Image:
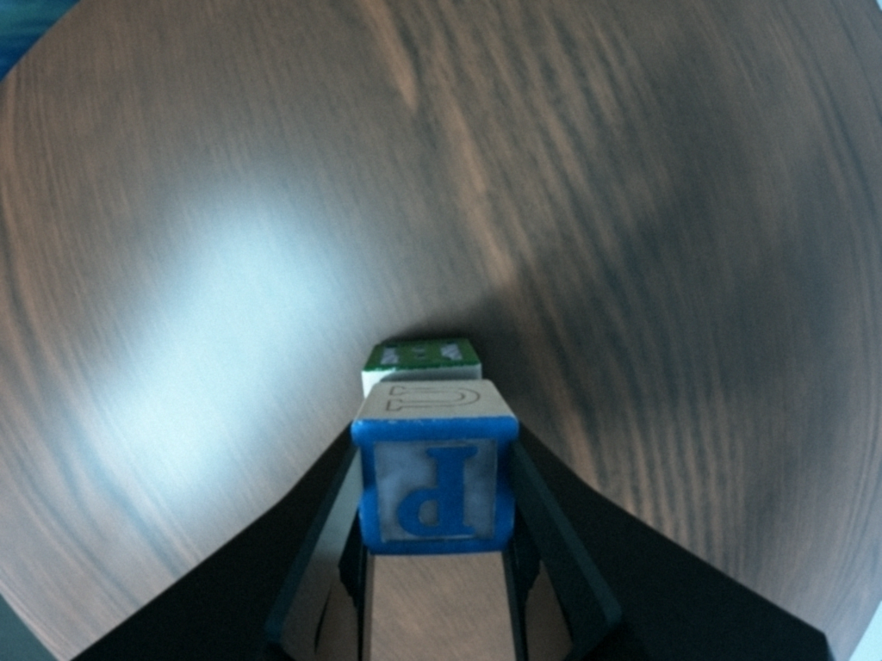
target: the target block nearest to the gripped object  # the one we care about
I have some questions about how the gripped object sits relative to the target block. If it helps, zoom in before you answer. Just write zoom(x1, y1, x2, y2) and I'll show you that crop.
zoom(280, 320, 560, 600)
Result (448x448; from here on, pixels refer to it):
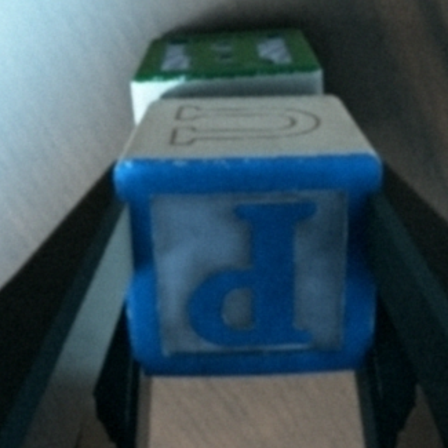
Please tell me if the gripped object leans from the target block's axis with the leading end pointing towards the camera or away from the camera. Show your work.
Leading end at (245, 187)
30 mm back along its center line: (250, 277)
If it were straight, that would be at (253, 293)
The difference has a component of 15.3 px towards the camera
At about 6.8 px/mm, that's 15.3 / 6.8 = 2.2 mm
Its tail end leans asin(2.2 / 30) = 4° that way, so its leading end points away from the camera
Final answer: away
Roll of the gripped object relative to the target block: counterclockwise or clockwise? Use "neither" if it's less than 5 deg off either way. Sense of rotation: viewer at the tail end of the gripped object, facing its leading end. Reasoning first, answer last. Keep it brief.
Across its leading end, its midline runs from (150, 189) to (339, 184)
Matched to the target block, that would run from (150, 193) to (339, 180)
So it's rolled about 3° clockwise
Final answer: neither
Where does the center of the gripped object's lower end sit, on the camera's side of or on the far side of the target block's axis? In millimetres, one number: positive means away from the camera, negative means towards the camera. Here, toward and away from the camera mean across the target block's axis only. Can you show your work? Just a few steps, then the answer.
Leading end at (245, 187), target block at (232, 162)
Gap along the axis ≈ 2.8 mm
Pushed straight on, it lands at (244, 180)
Its miss has a component of 18.6 px away from the camera
Scale that way ≈ 5.54 px/mm
Offset = 18.6 / 5.54 = 3.4 mm
Final answer: 3.4
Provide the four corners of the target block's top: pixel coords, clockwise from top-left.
(129, 78), (321, 65), (326, 236), (151, 248)
